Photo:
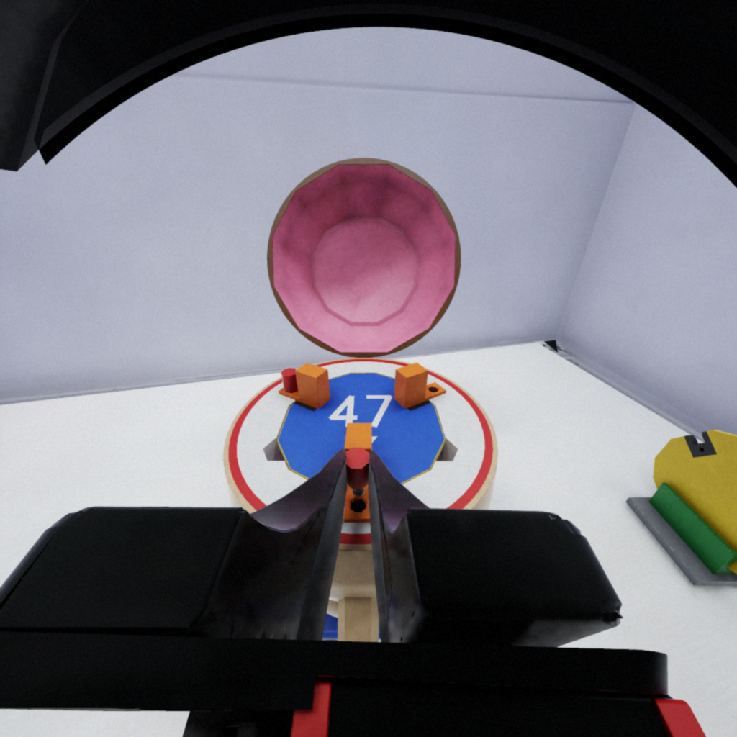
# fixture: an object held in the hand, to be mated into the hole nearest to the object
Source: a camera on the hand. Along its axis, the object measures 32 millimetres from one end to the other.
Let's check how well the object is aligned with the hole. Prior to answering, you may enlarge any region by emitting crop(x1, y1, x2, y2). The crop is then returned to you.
crop(310, 430, 410, 530)
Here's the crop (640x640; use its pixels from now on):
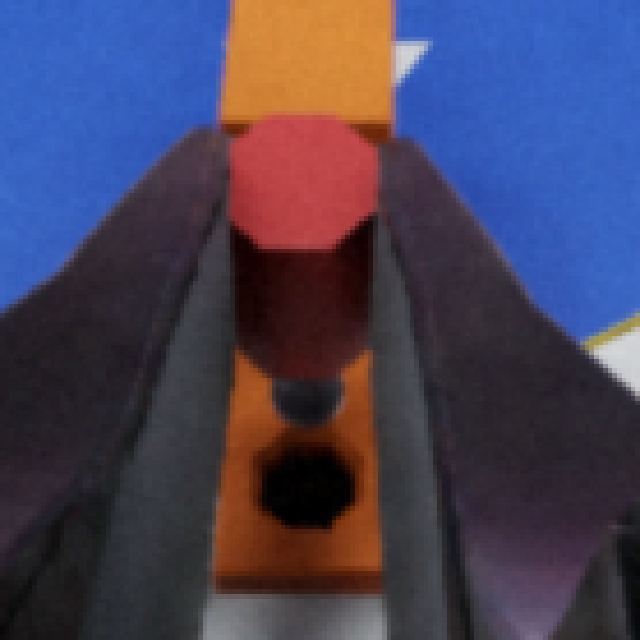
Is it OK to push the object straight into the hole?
Not yet. Tilt the object's upper end 6° away from the viewer, pivoting on its lower end. Move the object 4.5 mm toward the viewer. Then guide it straight in.
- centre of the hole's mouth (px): (306, 479)
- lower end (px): (308, 419)
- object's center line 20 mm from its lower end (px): (302, 273)
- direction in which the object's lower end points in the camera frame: [0.00, 0.81, 0.59]
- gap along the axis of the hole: 1.4 mm
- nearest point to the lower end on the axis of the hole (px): (305, 468)
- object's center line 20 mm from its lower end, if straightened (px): (303, 252)
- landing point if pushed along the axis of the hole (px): (309, 430)
